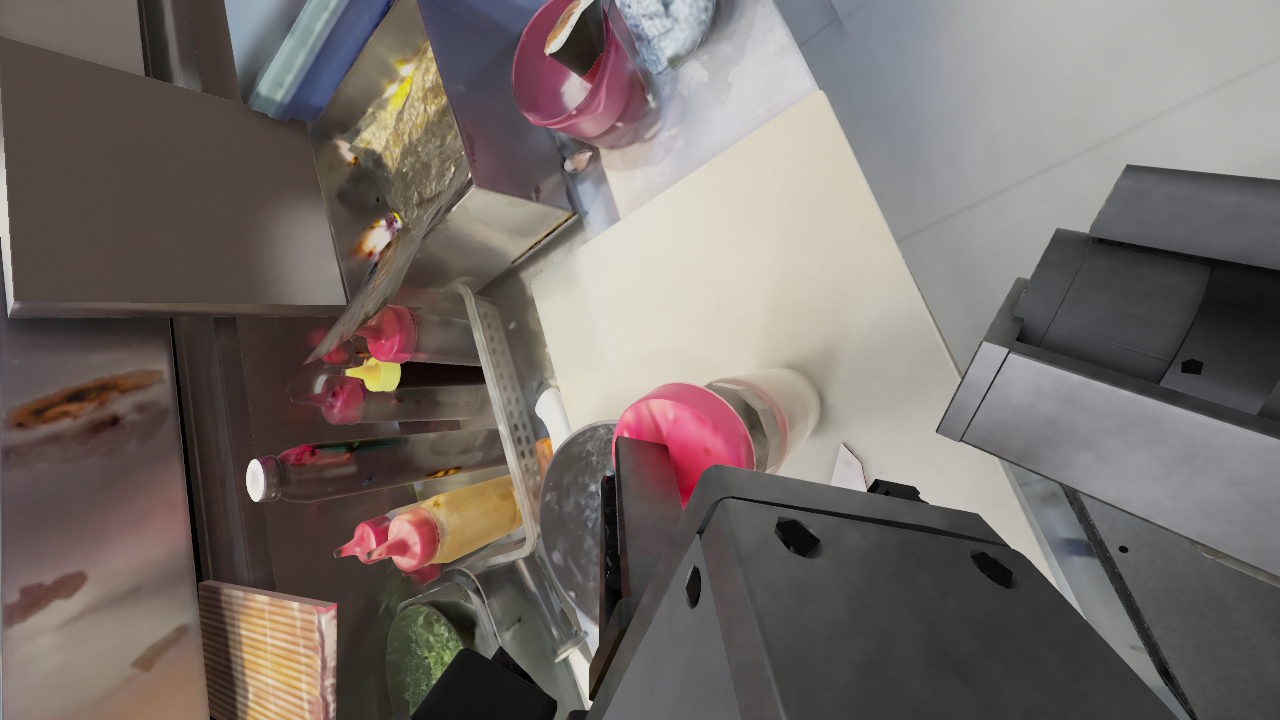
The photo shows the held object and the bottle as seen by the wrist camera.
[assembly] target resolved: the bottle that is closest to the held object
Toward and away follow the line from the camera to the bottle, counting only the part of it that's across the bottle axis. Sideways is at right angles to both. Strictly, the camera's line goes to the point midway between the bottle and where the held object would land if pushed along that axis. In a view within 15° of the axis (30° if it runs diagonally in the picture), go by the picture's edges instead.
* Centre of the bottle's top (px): [714, 440]
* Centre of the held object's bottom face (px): [688, 450]
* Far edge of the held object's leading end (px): [639, 465]
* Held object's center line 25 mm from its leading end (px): [656, 472]
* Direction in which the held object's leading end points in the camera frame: [0.58, -0.20, 0.79]
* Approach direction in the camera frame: [0.53, 0.01, 0.85]
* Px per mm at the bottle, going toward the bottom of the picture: 2.1
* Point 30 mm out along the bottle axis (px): [686, 450]
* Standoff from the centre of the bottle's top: 26.9 mm
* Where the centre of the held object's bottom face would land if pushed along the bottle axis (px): [713, 441]
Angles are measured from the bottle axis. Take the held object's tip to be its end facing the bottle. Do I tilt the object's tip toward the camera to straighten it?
No.
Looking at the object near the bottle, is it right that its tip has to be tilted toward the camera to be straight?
No
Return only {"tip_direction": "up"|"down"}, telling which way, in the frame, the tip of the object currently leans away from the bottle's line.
{"tip_direction": "up"}
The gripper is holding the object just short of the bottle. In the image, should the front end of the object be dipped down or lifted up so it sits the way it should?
down
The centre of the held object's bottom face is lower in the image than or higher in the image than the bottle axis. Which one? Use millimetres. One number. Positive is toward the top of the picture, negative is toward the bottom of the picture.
-0.3
